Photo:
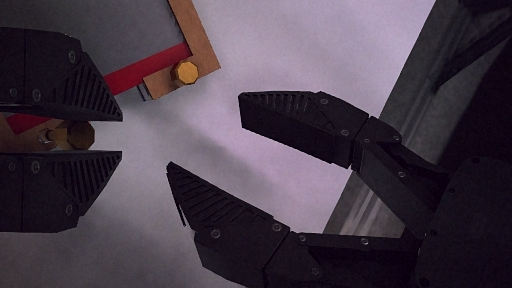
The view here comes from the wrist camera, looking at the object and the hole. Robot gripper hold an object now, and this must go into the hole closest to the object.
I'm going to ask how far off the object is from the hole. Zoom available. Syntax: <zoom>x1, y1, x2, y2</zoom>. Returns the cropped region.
<zoom>0, 80, 100, 180</zoom>
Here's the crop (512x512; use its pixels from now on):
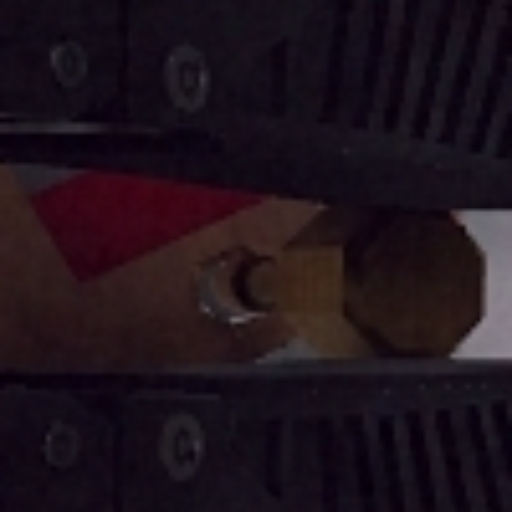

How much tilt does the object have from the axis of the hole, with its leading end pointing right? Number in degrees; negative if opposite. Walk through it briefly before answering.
Leading end at (220,283)
30 mm back along its center line: (384,283)
If it were straight, that would be at (236,294)
The difference has a component of 150.7 px right
At about 11.57 px/mm, that's 150.7 / 11.57 = 13.0 mm
Its tail end leans asin(13.0 / 30) = 26° that way, so its leading end points left
Final answer: -26

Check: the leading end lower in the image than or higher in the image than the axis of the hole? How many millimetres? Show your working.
Leading end at (220,283), hole at (238,291)
Gap along the axis ≈ 7.8 mm
Pushed straight in, it lands at (217,281)
Its miss has a component of 10.1 px up in the image
Scale that way ≈ 9.2 px/mm
Offset = 10.1 / 9.2 = 1.1 mm
Final answer: 1.1 mm higher

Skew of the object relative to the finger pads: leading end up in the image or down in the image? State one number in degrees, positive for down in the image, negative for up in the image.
0
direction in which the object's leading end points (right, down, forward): [-0.82, -0.01, 0.57]
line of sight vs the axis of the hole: 3°
